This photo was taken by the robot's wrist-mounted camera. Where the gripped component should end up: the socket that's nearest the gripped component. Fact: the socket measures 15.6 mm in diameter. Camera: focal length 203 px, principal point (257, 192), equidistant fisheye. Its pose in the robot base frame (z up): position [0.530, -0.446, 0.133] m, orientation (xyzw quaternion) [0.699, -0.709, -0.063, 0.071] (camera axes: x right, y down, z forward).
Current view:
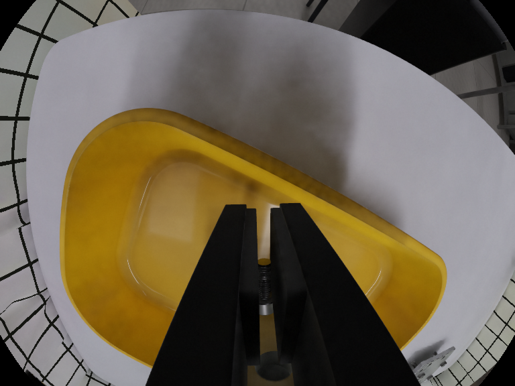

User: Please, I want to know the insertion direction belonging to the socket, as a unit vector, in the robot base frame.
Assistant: [-1.00, 0.02, 0.00]
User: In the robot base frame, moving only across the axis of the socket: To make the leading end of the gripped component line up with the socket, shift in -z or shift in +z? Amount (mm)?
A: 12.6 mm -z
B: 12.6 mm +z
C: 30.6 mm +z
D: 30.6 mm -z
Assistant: B
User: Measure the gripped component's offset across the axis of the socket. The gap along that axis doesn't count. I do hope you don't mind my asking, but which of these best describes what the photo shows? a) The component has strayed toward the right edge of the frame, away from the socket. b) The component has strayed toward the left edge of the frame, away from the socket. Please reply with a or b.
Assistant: b
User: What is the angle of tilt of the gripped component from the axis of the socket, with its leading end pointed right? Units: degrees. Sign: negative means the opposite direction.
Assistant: 1
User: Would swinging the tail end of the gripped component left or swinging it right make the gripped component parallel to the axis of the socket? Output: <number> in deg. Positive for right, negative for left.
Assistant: 1
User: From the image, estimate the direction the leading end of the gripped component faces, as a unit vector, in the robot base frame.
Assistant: [-1.00, 0.00, 0.01]
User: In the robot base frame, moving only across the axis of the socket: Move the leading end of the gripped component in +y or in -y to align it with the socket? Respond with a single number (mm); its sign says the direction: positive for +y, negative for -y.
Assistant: -4.2
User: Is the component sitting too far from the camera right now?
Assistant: Yes
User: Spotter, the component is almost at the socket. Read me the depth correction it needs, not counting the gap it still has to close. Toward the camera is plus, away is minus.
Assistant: +12.1 mm
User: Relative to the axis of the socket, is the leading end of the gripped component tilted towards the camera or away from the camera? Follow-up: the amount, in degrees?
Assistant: 0°
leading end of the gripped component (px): (264, 307)
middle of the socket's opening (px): (274, 365)
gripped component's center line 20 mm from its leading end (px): (264, 263)
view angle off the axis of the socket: 31°
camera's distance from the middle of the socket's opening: 9.1 cm
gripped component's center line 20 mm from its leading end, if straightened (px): (265, 263)
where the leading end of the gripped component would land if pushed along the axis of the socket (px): (262, 343)
